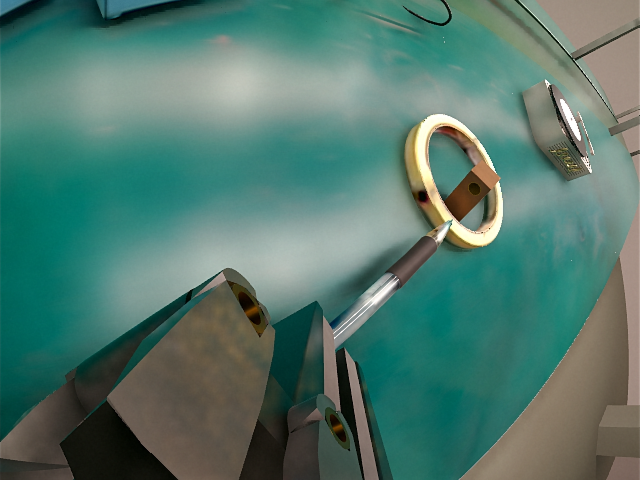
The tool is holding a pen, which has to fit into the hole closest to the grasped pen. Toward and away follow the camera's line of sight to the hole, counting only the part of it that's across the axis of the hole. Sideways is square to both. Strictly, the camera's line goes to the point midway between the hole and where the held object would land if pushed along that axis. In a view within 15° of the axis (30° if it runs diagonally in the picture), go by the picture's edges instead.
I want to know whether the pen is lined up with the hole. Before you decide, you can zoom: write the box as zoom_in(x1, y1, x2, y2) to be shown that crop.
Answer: zoom_in(410, 150, 510, 250)
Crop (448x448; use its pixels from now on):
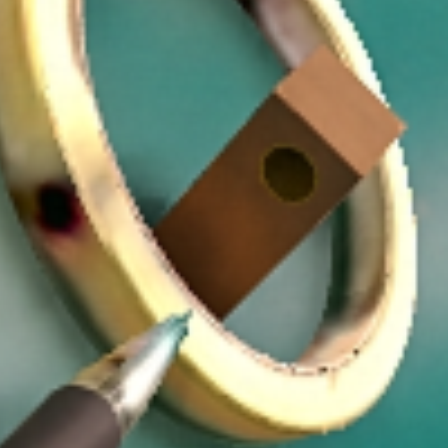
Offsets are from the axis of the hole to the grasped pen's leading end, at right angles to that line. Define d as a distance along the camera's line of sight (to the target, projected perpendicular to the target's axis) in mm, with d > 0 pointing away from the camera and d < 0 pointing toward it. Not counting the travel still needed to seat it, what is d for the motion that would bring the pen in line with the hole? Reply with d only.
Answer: -8
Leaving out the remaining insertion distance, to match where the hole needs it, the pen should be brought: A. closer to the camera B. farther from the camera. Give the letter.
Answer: A
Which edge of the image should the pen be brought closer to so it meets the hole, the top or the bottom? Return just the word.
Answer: top
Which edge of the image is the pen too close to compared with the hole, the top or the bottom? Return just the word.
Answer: bottom
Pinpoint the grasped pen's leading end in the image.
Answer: [190, 312]
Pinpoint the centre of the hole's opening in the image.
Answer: [288, 174]
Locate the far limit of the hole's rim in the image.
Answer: [272, 191]
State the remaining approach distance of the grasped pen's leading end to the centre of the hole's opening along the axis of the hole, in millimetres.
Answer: 24 mm
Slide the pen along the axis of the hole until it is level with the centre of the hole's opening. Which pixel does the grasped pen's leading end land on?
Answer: [269, 229]
